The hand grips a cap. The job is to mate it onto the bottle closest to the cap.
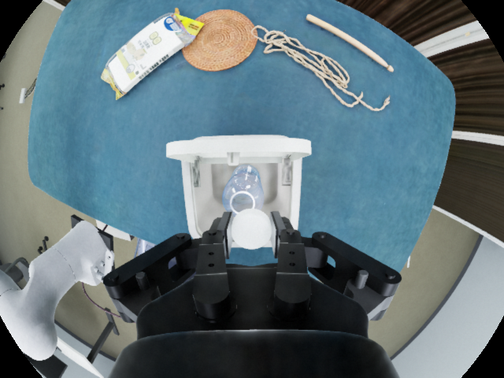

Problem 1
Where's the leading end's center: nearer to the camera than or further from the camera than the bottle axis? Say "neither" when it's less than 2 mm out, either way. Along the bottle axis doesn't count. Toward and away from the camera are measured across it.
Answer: nearer

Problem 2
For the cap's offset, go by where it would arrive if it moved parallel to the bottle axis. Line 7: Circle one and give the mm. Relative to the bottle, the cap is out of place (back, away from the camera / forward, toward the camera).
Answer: Forward, toward the camera, 7 mm

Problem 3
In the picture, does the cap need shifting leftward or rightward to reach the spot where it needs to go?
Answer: It needs shifting leftward.

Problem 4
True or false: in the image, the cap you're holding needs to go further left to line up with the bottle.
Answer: True

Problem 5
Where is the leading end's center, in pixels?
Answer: (251, 226)

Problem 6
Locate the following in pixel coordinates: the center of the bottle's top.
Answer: (242, 203)

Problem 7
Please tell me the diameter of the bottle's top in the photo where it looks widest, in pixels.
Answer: 26

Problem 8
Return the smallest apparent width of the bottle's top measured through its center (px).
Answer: 24

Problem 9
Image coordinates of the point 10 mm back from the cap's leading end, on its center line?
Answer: (251, 232)

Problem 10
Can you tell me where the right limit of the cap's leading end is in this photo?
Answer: (270, 227)

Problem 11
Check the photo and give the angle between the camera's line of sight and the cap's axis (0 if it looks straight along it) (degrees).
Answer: 26

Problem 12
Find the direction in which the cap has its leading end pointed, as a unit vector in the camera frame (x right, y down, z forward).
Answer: [-0.01, -0.26, 0.96]

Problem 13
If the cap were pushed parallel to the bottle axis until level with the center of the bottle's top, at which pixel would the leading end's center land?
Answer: (251, 198)

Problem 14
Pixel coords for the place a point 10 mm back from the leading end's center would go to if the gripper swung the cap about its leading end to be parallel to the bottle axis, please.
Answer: (251, 232)
